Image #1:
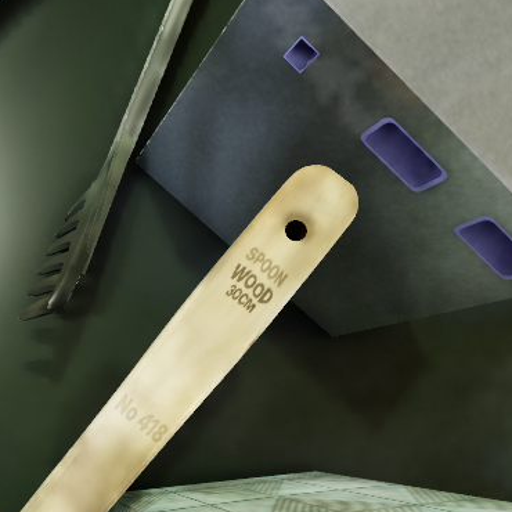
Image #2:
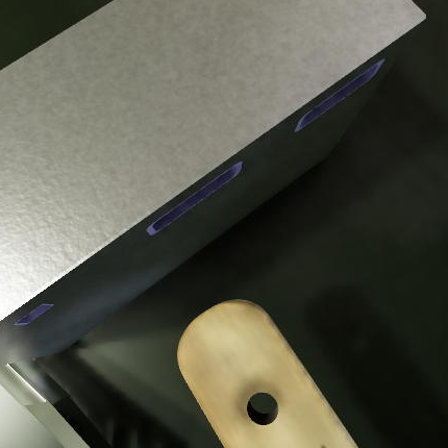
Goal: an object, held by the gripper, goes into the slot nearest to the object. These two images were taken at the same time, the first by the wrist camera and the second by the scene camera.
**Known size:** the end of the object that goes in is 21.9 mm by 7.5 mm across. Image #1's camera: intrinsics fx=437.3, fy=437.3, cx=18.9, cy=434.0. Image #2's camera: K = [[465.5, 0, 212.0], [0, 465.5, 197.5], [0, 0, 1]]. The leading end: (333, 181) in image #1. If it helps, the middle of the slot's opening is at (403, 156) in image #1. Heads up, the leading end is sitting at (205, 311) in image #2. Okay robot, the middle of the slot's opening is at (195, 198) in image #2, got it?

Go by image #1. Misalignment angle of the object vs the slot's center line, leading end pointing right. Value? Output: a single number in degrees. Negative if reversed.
3
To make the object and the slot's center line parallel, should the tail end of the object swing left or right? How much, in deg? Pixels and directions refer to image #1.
3 deg right
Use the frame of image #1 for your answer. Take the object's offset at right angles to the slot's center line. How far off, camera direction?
5.7 mm too close to the camera.
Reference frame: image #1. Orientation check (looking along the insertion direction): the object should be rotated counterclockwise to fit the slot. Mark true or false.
False
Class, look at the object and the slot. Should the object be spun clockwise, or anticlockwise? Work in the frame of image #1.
clockwise
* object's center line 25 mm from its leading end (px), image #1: (280, 246)
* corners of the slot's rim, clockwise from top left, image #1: (362, 139), (390, 119), (445, 174), (414, 189)
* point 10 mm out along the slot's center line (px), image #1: (384, 182)
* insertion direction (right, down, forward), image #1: [0.59, -0.80, 0.05]
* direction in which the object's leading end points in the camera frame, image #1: [0.64, -0.77, 0.04]
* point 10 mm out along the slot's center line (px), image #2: (222, 233)
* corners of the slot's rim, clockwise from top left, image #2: (151, 225), (237, 163), (235, 175), (156, 232)
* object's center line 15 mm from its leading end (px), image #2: (245, 373)
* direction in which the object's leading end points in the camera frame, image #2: [-0.55, -0.81, 0.19]
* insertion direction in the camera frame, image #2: [-0.60, -0.78, 0.20]
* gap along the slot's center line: 21.3 mm
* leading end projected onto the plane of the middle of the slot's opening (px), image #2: (148, 232)
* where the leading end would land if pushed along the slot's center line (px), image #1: (374, 125)
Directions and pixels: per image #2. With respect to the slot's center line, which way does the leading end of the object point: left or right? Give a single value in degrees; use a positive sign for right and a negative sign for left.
3
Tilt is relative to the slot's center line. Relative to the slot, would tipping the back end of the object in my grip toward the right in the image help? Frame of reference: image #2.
Yes
